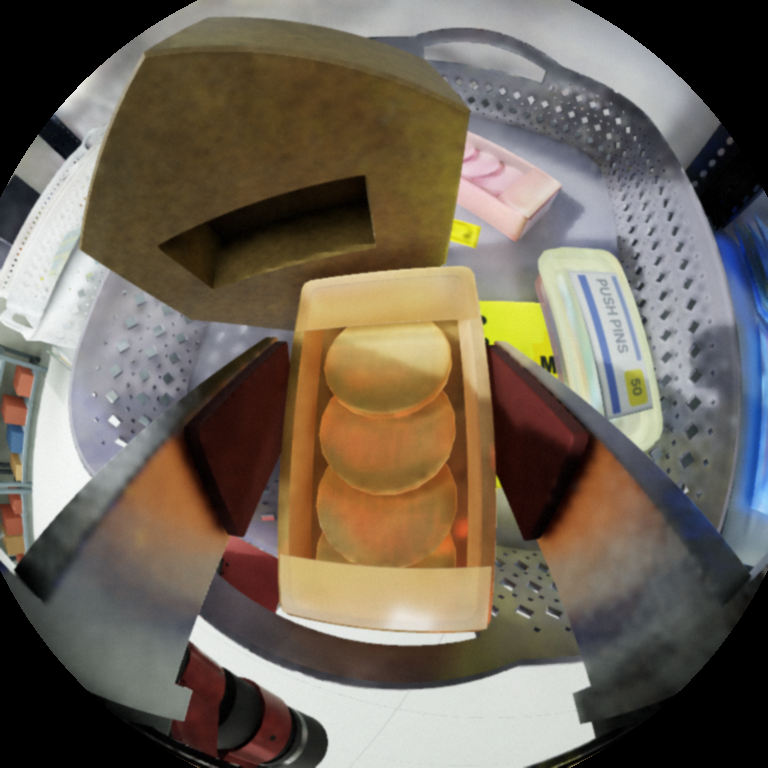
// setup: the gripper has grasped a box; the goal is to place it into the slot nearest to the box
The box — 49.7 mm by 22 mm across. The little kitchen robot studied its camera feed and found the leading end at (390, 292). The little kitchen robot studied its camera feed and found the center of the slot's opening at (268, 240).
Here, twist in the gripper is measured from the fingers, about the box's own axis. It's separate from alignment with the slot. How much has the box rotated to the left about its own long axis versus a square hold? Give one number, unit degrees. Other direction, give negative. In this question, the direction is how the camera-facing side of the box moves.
10
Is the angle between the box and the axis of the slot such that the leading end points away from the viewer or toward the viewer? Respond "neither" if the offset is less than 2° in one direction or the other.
away
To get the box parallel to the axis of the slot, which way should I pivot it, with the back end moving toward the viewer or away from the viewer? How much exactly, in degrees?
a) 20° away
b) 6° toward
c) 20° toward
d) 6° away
d
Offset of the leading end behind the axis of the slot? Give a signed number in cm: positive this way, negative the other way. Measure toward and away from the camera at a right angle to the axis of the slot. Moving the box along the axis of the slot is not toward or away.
2.19
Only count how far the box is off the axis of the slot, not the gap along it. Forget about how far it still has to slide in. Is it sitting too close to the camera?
No
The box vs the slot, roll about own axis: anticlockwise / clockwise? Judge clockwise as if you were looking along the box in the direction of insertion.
anticlockwise
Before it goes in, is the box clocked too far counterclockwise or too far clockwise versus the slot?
counterclockwise
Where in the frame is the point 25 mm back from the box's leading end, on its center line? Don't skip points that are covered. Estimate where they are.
(389, 366)
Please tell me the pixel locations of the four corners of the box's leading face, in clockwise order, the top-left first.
(303, 280), (470, 264), (465, 307), (327, 317)
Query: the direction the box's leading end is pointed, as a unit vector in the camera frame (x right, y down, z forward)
[0.01, -0.95, 0.32]
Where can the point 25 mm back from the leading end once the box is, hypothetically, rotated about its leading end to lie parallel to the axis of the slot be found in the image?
(402, 369)
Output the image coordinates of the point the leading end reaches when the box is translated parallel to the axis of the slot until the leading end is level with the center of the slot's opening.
(386, 273)
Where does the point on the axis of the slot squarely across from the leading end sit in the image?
(266, 262)
